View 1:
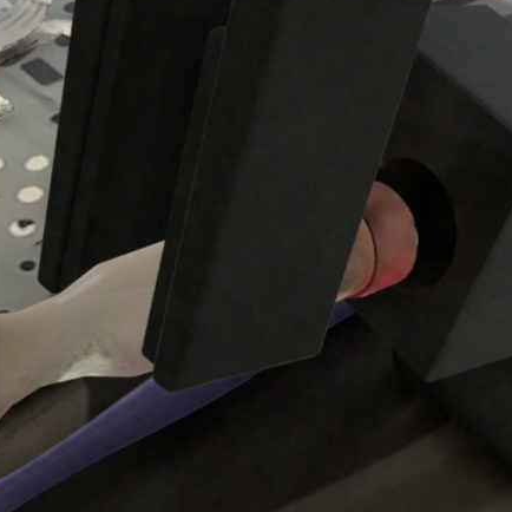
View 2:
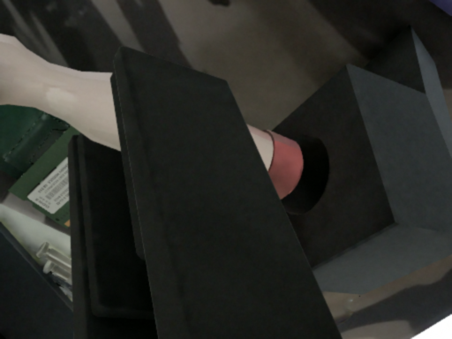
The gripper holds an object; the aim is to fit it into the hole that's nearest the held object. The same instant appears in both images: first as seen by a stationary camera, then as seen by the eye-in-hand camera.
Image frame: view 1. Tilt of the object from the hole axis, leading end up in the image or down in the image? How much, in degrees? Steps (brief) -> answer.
Leading end at [386, 229]
50 mm back along its center line: [84, 330]
If it were straight, that would be at [94, 285]
The difference has a component of 43.0 px down in the image
At about 8.63 px/mm, that's 43.0 / 8.63 = 5.0 mm
Its rear end leans asin(5.0 / 50) = 6° that way, so its leading end points up in the image
=> up, 6°
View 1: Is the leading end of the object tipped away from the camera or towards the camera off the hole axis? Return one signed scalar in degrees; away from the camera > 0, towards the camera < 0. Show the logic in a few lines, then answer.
Leading end at [386, 229]
50 mm back along its center line: [84, 330]
If it were straight, that would be at [94, 285]
The difference has a component of 20.9 px away from the camera
At about 5.03 px/mm, that's 20.9 / 5.03 = 4.2 mm
Its rear end leans asin(4.2 / 50) = 5° that way, so its leading end points towards the camera
=> -5
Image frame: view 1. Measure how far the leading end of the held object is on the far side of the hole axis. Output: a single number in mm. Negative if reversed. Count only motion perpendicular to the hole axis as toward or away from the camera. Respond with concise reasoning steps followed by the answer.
View 1: leading end at [386, 229], hole at [403, 225]
View 2: leading end at [286, 171], hole at [300, 174]
Let g be the gap along the axis, d the offset away from view 1's camera, and s the offset downward in view 1
s ≈ 0.2 mm
In view 1 it looks 2.4 mm out along the axis: 0.68 g + 0.74 d = 2.4
In view 2 it looks 0.2 mm across the axis (down is positive): -0.99 d - 0.14 s = 0.2
Solving: g = 3.8 mm, d = -0.2 mm
=> -0.2
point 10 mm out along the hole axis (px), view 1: [354, 234]
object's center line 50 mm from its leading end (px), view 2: [80, 98]
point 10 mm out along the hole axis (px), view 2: [266, 166]
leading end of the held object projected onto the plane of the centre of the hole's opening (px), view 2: [299, 174]
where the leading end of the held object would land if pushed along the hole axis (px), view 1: [404, 226]
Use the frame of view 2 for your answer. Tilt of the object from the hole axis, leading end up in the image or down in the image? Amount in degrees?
down, 6°
